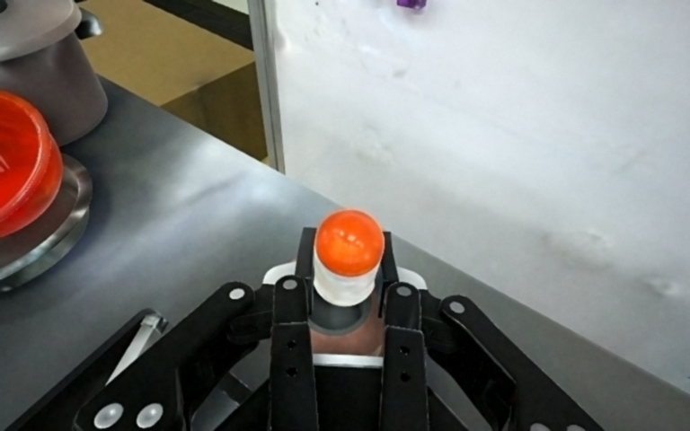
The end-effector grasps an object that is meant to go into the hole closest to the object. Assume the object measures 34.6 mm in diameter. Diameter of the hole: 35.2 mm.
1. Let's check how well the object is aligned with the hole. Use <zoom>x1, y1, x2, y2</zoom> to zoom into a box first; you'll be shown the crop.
<zoom>210, 150, 480, 420</zoom>
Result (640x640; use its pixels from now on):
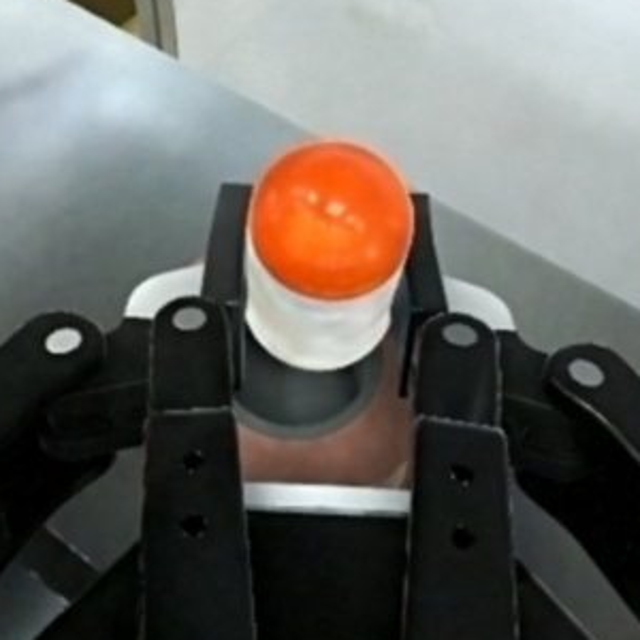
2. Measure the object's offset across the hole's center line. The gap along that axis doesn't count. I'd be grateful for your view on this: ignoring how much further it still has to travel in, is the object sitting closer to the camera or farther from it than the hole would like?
farther
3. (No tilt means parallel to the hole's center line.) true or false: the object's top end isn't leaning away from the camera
true
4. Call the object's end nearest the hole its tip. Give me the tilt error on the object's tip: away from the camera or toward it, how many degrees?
Away from the camera, 13°
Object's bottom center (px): [318, 296]
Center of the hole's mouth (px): [294, 351]
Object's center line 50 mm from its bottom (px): [332, 213]
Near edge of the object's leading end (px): [307, 371]
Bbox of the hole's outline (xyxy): [218, 285, 369, 426]
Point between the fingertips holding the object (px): [324, 225]
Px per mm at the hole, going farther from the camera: 4.0
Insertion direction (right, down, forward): [-0.08, 0.63, 0.77]
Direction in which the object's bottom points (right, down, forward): [-0.05, 0.45, 0.89]
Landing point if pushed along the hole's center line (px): [314, 316]
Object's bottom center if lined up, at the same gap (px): [296, 331]
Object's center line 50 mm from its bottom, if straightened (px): [340, 160]
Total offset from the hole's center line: 10.3 mm
